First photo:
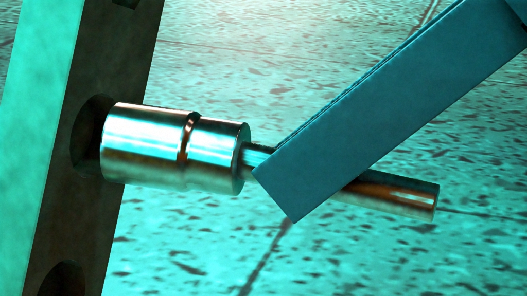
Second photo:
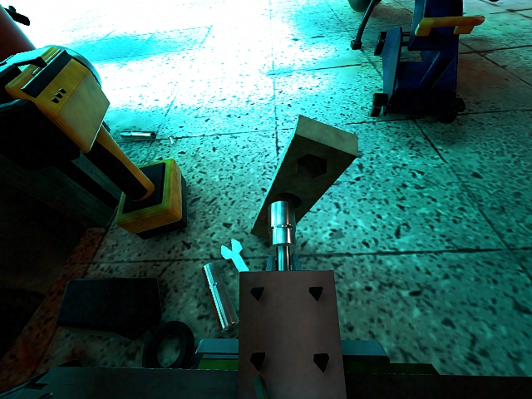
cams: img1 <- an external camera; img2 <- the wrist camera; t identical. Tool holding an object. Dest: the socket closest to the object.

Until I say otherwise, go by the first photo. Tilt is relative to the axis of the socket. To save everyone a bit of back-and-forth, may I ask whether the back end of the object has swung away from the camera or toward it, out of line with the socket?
Away
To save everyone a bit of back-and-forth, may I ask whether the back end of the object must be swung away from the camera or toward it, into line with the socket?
Toward
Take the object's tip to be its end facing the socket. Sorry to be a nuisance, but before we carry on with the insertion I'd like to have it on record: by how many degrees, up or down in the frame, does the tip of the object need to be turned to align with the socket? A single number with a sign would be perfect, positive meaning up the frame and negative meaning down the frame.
+5°
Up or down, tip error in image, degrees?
Down 5°
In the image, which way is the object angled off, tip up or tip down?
Tip down
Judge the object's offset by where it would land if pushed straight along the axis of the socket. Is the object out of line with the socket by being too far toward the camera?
Yes
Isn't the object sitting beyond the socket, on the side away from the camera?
No
